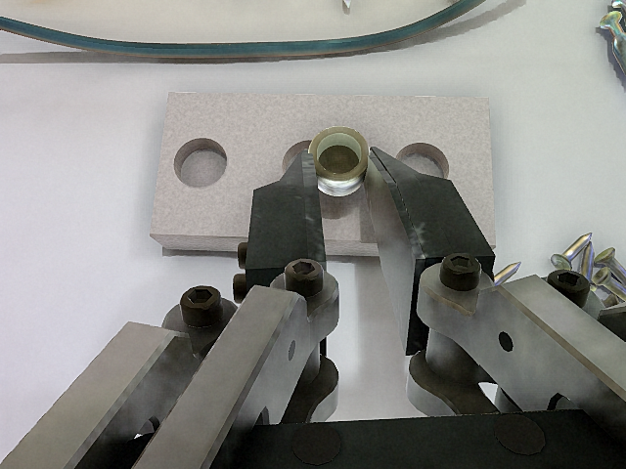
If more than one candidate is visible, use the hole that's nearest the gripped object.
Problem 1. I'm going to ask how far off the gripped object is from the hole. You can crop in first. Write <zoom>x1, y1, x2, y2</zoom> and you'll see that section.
<zoom>200, 90, 420, 310</zoom>
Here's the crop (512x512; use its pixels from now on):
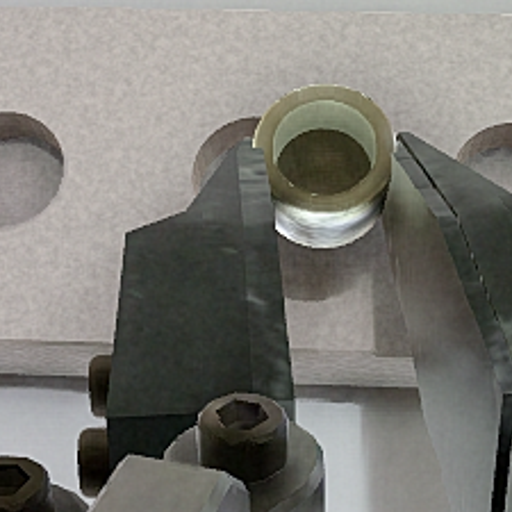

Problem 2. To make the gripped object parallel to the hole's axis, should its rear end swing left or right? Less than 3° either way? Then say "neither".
neither

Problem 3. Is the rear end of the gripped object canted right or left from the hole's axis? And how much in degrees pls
right, 1°

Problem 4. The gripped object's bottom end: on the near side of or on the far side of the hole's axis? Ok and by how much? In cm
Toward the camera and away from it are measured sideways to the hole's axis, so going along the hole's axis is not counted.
near side, 0.68 cm

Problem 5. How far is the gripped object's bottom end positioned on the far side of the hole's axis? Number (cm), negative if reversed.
-0.68

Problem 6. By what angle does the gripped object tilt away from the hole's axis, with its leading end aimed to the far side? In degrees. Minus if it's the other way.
-1
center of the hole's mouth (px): (255, 175)
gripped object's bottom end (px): (322, 192)
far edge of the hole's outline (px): (251, 116)
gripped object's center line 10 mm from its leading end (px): (324, 154)
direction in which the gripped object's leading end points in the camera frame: [0.03, 0.29, 0.96]
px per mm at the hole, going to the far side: 7.6
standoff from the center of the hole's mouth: 0.95 cm
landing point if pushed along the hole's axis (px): (322, 222)
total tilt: 2°
